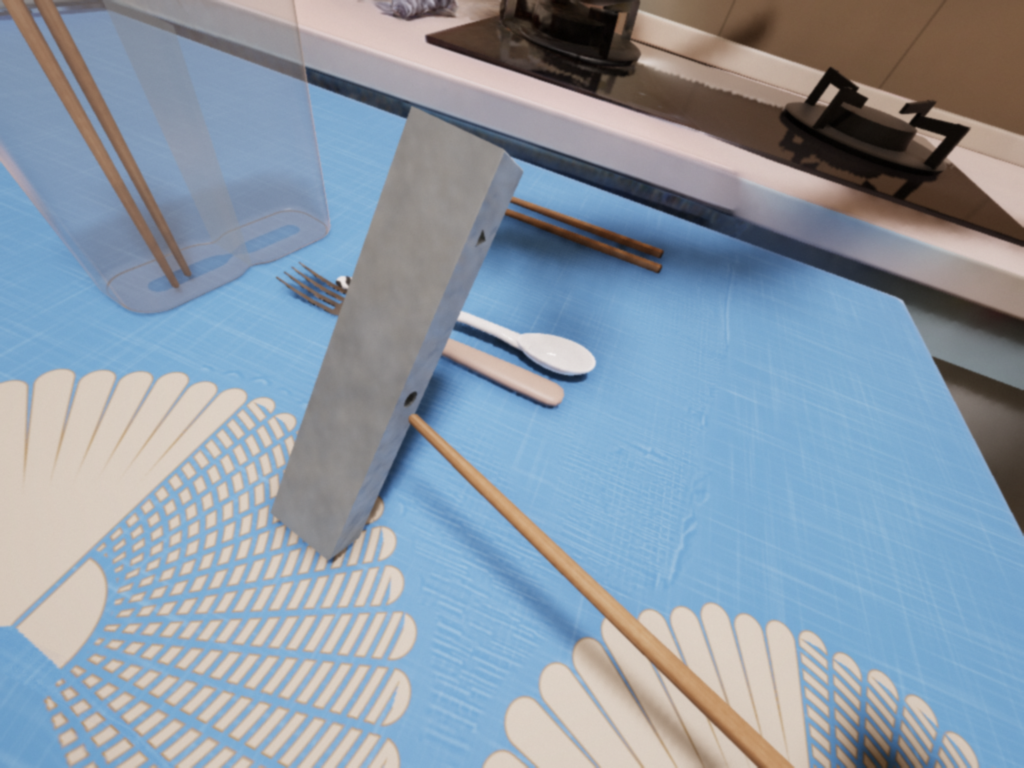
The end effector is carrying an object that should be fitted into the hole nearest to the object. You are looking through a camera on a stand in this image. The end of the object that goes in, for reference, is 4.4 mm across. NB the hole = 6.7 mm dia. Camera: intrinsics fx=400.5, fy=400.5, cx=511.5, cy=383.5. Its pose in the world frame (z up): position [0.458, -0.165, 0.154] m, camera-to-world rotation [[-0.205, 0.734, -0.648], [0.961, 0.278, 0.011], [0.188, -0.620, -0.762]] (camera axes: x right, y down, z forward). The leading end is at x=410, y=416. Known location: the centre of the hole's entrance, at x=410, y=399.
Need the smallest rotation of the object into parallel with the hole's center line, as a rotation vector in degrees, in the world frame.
[6, -2, 7]
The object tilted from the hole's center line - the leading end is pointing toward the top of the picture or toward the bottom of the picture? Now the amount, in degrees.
9° up
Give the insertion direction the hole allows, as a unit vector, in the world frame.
[-0.35, -0.94, 0.00]
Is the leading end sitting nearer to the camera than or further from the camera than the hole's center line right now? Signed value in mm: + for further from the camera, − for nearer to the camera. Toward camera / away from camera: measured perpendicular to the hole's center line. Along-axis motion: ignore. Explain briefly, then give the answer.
Leading end at x=410, y=416, hole at x=410, y=399
Gap along the axis ≈ 4.6 mm
Pushed straight in, it lands at x=400, y=409
Its miss has a component of 2.5 px nearer to the camera
Scale that way ≈ 1.15 px/mm
Offset = 2.5 / 1.15 = 2.2 mm
So: -2.2
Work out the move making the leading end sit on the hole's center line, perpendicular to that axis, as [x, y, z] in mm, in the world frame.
[-4.8, 1.8, 0.2]
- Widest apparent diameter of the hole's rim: 19 px
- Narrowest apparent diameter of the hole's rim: 8 px
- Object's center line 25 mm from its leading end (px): x=462, y=466
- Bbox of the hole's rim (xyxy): [403, 391, 417, 407]
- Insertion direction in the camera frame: [-0.83, -0.51, 0.21]
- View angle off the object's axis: 72°
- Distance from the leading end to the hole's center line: 5.2 mm
